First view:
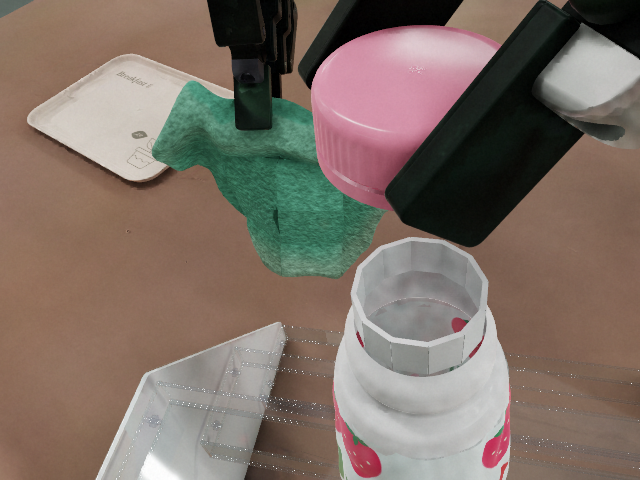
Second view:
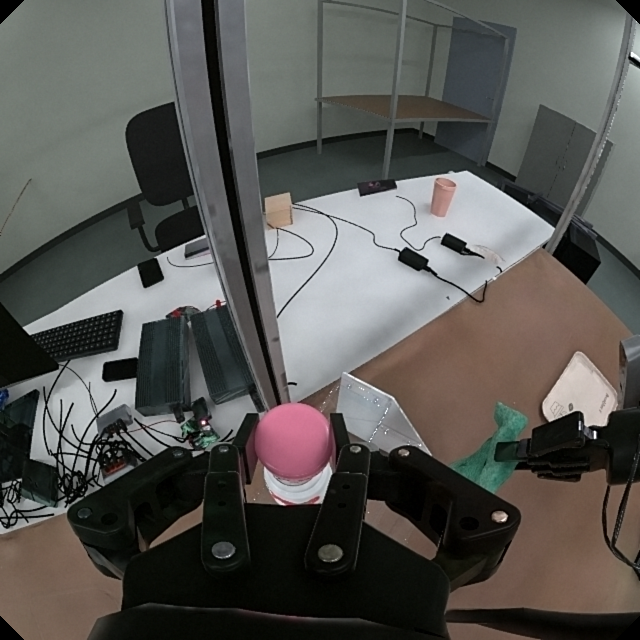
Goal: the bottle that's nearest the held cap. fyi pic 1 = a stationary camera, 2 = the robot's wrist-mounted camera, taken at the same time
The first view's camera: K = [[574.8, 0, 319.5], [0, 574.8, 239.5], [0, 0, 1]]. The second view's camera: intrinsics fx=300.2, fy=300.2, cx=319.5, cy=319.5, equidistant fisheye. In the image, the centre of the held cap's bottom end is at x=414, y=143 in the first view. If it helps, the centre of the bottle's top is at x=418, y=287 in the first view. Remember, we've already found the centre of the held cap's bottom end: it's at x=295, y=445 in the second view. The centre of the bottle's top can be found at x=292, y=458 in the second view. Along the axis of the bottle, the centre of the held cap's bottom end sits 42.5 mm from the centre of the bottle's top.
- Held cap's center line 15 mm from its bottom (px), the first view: x=416, y=78

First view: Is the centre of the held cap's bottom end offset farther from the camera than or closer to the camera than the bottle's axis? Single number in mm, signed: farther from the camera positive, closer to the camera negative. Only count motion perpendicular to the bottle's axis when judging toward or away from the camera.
5.1

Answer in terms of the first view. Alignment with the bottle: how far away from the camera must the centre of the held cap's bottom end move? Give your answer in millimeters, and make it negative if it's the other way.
-5.1
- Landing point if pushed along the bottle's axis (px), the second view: x=299, y=461
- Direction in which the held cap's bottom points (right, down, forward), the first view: [0.09, 0.68, 0.73]
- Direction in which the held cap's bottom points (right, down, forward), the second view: [-0.02, 0.59, 0.81]
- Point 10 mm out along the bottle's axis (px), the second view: x=291, y=455
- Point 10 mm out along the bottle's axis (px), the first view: x=418, y=262
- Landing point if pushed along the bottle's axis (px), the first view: x=416, y=271

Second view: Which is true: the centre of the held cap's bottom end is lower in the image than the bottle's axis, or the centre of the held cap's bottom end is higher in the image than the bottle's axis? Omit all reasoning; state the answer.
Lower

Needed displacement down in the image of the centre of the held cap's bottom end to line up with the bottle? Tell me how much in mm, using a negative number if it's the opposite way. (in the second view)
-1.6
